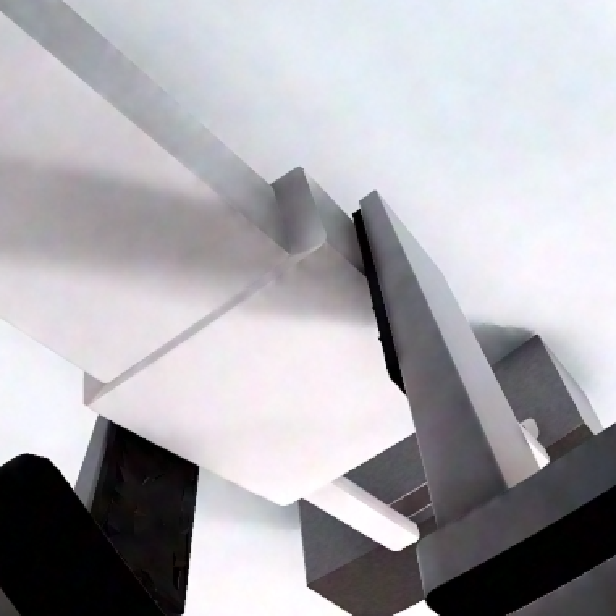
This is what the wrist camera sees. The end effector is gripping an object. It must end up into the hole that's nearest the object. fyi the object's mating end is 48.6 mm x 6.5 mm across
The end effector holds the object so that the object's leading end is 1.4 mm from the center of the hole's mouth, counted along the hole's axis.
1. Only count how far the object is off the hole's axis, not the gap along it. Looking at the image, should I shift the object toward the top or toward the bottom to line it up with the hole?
Shift it toward the top of the image.
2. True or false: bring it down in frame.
False
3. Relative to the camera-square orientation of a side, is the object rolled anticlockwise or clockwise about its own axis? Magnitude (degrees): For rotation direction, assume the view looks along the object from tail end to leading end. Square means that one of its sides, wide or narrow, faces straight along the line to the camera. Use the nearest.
28 degrees clockwise
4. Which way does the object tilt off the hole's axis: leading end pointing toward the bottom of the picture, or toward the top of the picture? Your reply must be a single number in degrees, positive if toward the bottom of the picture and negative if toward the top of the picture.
-4
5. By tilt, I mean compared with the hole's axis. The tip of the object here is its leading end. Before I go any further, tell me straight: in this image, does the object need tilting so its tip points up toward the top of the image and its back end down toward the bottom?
No
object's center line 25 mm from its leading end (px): [421, 469]
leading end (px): [468, 501]
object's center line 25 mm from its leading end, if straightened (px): [416, 455]
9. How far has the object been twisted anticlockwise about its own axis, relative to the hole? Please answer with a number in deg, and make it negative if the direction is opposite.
0
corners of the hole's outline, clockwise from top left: [374, 514], [523, 422], [531, 441], [378, 533]
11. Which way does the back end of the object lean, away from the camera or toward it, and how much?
Toward the camera, 10 degrees.
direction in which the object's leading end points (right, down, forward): [0.63, 0.59, 0.50]
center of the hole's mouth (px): [450, 480]
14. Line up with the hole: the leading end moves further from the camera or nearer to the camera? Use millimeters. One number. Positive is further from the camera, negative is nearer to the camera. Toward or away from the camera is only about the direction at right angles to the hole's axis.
11.7
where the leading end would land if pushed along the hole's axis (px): [470, 504]
